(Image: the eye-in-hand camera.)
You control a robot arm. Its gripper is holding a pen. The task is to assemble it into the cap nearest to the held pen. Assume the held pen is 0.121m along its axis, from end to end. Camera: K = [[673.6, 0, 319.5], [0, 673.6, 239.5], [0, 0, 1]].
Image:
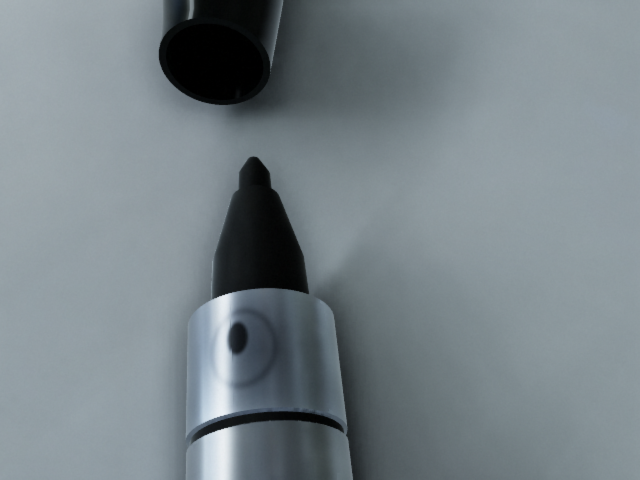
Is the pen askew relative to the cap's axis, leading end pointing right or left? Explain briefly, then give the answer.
Leading end at (253, 158)
30 mm back along its center line: (264, 380)
If it were straight, that would be at (226, 380)
The difference has a component of 37.1 px right
At about 9.88 px/mm, that's 37.1 / 9.88 = 3.8 mm
Its tail end leans asin(3.8 / 30) = 7° that way, so its leading end points left
Answer: Left
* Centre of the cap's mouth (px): (215, 63)
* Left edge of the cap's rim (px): (165, 54)
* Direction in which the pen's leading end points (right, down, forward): [-0.10, -0.82, 0.57]
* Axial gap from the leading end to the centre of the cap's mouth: 17.2 mm
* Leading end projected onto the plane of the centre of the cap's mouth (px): (264, 68)
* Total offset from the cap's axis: 6.9 mm
